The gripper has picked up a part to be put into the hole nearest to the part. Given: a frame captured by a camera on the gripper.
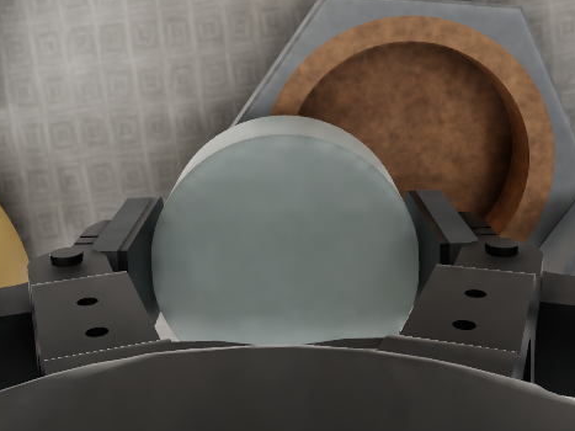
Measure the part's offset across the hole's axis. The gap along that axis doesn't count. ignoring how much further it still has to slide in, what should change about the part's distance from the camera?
make it closer
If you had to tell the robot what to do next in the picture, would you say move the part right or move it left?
I'd say move it right.
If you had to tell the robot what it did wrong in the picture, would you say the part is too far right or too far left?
I'd say it's too far left.
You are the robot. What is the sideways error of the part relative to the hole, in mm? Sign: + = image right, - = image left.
-29.8 mm
